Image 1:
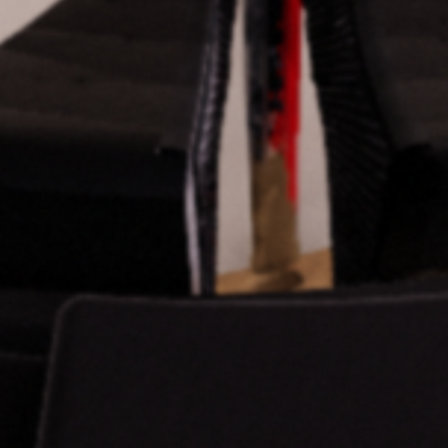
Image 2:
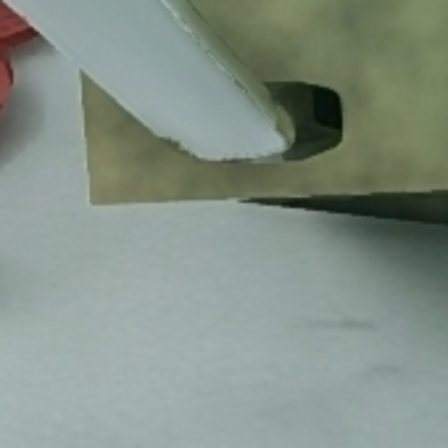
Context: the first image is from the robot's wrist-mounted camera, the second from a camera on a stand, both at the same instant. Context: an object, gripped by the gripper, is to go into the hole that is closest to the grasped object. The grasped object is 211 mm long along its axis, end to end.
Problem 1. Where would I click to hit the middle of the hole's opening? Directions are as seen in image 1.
[271, 283]

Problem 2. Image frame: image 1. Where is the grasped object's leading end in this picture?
[274, 266]

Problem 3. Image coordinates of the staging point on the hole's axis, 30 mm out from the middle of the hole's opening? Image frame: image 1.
[269, 182]

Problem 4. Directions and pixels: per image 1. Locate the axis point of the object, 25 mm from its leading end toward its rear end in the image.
[274, 210]

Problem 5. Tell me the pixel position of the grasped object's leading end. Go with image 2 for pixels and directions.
[238, 141]

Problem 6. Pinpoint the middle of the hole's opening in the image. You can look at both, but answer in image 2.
[264, 123]

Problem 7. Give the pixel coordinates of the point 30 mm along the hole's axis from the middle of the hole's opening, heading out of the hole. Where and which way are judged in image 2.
[136, 151]

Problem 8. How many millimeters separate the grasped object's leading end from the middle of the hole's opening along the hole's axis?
4 mm

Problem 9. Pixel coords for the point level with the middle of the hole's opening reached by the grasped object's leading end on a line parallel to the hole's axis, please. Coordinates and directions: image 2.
[252, 138]

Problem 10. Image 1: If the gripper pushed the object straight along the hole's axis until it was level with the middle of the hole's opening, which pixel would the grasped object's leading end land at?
[275, 278]

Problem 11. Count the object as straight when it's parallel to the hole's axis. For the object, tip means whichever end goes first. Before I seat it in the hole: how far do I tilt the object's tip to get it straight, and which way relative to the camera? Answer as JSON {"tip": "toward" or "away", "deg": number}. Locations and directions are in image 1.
{"tip": "toward", "deg": 18.7}

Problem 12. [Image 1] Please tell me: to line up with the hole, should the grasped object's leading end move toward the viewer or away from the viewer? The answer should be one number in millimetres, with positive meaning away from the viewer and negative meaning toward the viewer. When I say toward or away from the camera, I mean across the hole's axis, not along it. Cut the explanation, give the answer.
-2

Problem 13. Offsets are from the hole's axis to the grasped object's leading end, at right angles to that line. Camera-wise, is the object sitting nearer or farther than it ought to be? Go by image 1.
farther

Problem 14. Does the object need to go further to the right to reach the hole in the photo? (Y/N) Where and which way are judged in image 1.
N

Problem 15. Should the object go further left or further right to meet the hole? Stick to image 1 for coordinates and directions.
left

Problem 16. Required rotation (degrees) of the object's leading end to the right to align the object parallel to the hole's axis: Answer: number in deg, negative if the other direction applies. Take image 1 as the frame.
0.4

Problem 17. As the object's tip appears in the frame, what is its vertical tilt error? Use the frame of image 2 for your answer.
Tip tilted down
